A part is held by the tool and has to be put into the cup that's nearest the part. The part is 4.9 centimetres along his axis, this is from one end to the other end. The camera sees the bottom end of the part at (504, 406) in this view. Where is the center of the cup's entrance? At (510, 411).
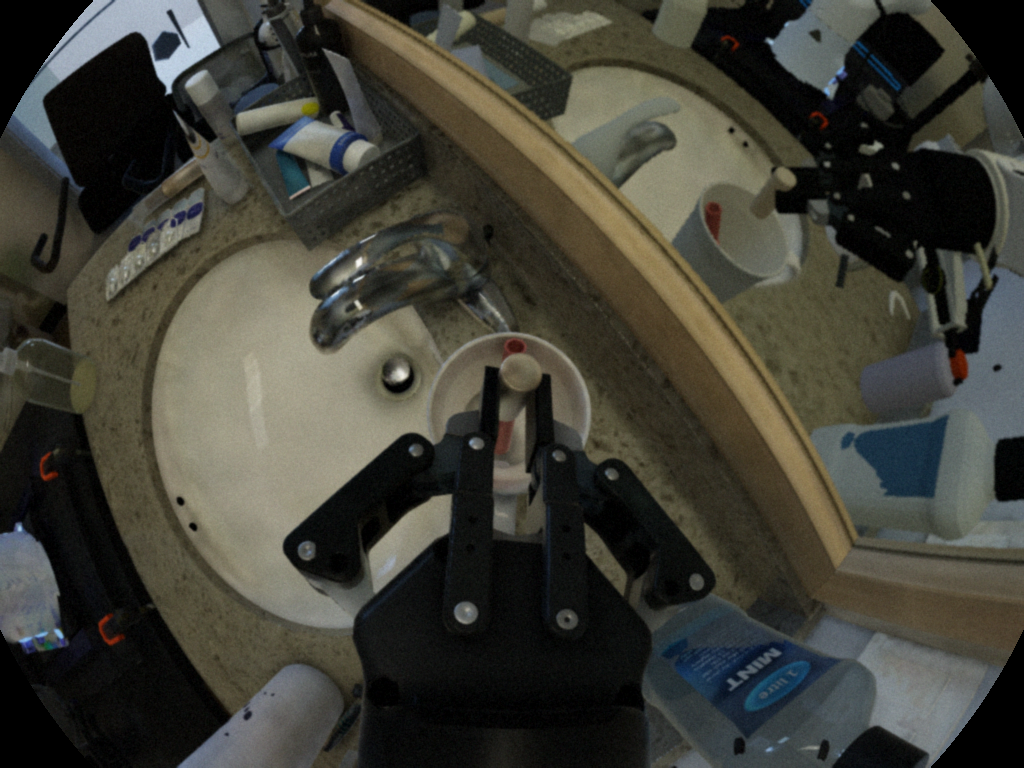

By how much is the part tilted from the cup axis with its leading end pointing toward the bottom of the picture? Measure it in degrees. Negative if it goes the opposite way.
8.5
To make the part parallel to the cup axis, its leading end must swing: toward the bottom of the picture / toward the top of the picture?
Up
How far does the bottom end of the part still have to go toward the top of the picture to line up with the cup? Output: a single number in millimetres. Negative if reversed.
-1
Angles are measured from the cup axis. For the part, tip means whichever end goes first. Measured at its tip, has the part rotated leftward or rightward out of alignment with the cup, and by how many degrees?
Leftward, 4.8°
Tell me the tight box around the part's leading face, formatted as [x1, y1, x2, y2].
[488, 390, 521, 422]
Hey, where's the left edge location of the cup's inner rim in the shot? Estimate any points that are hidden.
(431, 410)
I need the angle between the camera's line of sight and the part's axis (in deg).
18.0 deg
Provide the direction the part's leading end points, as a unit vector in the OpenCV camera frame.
[-0.15, 0.33, 0.93]
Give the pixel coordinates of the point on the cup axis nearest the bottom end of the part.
(512, 407)
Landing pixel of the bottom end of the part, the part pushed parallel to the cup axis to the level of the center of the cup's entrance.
(503, 410)
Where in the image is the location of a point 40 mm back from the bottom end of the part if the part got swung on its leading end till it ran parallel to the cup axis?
(509, 392)
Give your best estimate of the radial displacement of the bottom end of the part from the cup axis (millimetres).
4 mm
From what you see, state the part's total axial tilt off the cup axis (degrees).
9.7 deg
